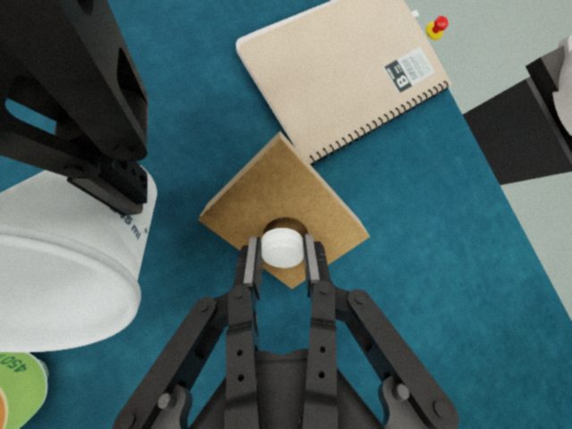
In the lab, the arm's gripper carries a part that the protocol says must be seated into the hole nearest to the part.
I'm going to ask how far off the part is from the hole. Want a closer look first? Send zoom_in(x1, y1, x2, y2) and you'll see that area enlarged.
zoom_in(210, 190, 310, 290)
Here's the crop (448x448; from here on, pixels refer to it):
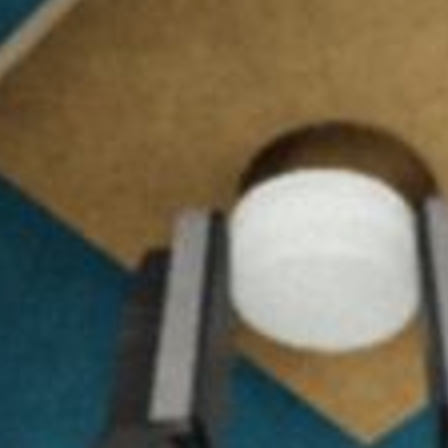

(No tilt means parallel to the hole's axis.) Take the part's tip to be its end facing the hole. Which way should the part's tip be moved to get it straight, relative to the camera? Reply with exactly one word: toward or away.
away

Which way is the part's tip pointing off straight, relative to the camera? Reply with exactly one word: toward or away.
toward

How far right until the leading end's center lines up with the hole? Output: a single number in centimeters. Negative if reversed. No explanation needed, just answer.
+0.26

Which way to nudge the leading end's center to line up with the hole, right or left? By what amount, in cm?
0.26 cm right

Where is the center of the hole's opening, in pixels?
(337, 211)

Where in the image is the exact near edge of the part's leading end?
(318, 165)

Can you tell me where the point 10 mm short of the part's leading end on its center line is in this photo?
(323, 276)

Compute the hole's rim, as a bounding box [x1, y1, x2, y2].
[233, 121, 439, 291]

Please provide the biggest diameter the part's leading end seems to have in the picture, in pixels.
185

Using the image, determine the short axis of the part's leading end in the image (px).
116

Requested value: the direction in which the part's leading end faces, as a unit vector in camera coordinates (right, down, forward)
[-0.02, -0.71, 0.71]

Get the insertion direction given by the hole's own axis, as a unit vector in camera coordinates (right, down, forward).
[-0.04, -0.50, 0.87]

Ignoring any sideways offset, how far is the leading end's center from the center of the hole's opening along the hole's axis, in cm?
0.54 cm

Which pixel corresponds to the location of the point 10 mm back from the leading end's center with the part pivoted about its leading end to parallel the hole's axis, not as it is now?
(323, 265)

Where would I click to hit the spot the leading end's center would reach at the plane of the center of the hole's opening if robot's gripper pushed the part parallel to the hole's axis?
(321, 208)
